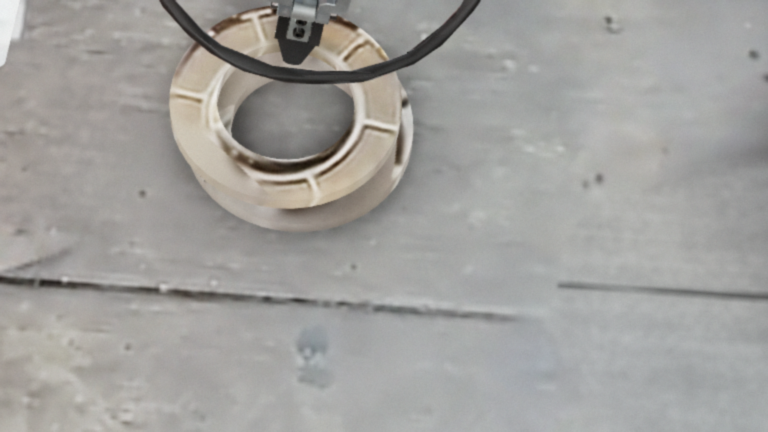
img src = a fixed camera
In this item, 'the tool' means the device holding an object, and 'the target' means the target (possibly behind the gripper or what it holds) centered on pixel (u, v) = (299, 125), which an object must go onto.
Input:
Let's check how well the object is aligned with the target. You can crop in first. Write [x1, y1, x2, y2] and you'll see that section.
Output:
[70, 0, 490, 420]
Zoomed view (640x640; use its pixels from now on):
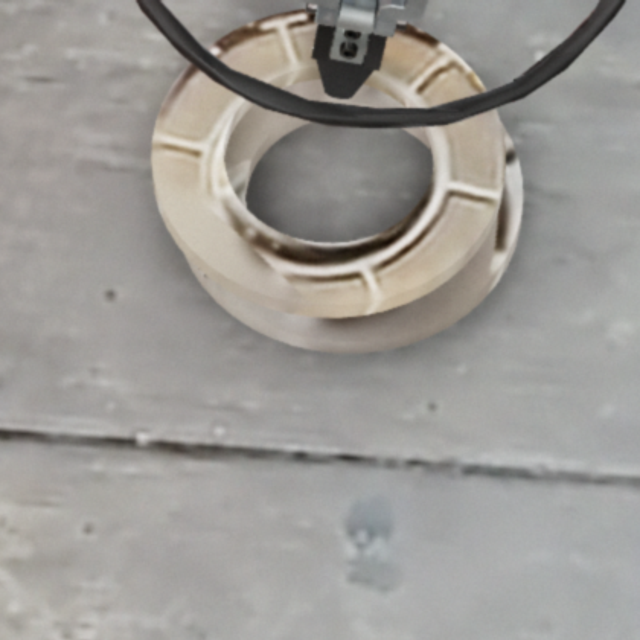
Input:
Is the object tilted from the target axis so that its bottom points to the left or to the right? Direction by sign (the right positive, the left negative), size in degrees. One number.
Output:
-1
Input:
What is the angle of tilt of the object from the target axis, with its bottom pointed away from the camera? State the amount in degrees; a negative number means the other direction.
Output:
0
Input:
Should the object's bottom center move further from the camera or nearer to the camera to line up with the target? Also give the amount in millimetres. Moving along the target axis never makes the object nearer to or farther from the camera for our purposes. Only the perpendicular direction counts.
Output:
0 mm
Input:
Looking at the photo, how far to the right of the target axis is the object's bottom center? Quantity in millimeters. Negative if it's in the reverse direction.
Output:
-6
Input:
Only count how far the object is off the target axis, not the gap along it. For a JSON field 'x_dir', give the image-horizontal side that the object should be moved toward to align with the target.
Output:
right
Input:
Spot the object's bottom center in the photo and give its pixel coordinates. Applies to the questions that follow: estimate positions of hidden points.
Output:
(329, 166)
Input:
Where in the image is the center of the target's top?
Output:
(348, 190)
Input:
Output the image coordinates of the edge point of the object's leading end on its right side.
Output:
(505, 167)
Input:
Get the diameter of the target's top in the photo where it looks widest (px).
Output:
349 px
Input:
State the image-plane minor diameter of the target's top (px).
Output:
295 px
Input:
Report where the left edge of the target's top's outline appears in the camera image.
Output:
(172, 191)
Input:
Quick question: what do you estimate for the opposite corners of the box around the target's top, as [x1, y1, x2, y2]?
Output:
[173, 45, 523, 341]
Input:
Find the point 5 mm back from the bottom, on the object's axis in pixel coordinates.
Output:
(329, 157)
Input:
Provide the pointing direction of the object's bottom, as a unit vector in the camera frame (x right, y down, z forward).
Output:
[-0.04, 0.51, 0.86]
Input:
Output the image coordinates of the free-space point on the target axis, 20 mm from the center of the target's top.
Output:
(348, 154)
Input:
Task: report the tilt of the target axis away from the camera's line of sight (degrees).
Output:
32°
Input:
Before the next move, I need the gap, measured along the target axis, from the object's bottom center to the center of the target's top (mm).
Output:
14 mm
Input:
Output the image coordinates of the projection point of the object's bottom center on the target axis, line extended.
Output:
(348, 165)
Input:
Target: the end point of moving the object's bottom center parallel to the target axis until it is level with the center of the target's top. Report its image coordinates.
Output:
(329, 191)
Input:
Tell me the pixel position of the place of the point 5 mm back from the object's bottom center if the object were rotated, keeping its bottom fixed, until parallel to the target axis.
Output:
(329, 157)
